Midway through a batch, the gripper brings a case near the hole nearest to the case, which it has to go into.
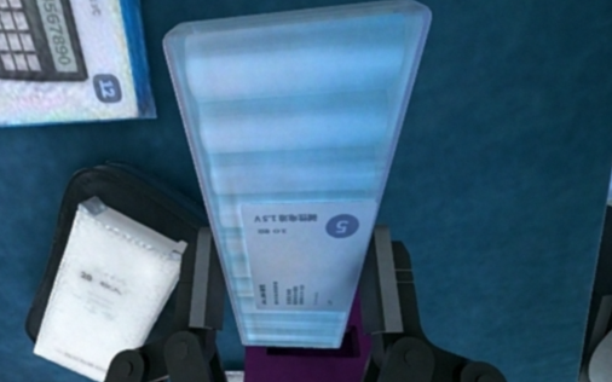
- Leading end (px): (290, 334)
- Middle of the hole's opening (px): (311, 339)
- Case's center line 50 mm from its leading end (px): (290, 283)
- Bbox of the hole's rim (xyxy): [265, 323, 361, 358]
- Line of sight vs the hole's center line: 14°
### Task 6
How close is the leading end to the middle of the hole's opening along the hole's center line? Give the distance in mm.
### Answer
Can't tell exactly when looking along the axis: roughly 9 to 29 mm. A side view would settle it.
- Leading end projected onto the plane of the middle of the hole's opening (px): (289, 342)
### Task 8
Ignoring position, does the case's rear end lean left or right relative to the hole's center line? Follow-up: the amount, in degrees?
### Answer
Left, 1°
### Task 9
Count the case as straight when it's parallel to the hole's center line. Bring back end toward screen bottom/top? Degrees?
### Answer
Toward screen bottom, 13°
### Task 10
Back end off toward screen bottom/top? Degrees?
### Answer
Toward screen top, 13°
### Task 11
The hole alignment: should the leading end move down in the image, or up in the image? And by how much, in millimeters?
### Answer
Up, 1.5 mm
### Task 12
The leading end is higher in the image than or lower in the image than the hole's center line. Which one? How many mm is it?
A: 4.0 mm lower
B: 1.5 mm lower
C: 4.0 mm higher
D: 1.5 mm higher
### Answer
B
